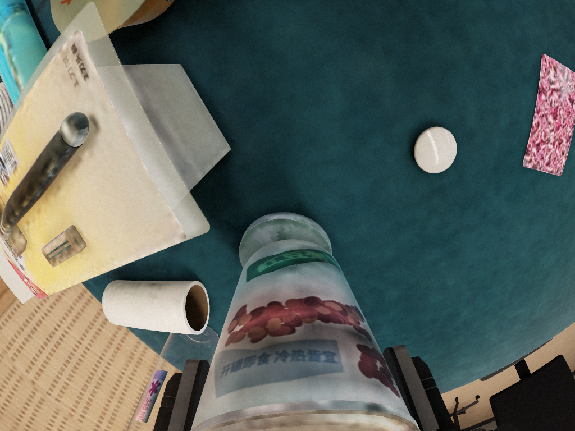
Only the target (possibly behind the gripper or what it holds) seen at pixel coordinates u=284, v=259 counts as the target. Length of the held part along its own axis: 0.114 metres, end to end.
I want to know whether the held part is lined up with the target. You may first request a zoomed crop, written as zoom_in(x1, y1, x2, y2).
zoom_in(130, 91, 470, 431)
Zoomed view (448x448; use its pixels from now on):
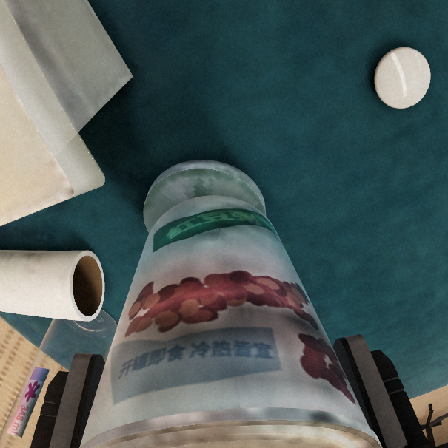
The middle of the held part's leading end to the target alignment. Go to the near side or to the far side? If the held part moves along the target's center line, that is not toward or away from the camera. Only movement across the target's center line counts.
far side
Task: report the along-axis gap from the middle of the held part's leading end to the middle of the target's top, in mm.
30
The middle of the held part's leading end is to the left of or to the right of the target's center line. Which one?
right
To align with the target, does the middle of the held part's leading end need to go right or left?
left
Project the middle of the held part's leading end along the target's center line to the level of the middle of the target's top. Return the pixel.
(217, 222)
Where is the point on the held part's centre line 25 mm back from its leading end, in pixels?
(215, 289)
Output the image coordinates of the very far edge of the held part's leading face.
(207, 316)
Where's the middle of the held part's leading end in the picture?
(213, 261)
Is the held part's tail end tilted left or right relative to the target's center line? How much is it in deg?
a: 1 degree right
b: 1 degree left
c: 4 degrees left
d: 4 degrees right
d
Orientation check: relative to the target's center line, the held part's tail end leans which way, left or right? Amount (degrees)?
4 degrees right
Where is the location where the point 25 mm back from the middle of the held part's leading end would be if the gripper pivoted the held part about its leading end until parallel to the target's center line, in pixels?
(208, 303)
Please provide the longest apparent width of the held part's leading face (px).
138
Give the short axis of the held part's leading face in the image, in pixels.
120
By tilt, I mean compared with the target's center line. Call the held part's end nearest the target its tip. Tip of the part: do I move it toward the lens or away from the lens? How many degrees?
Toward the lens, 18°
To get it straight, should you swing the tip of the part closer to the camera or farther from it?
closer
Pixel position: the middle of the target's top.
(203, 222)
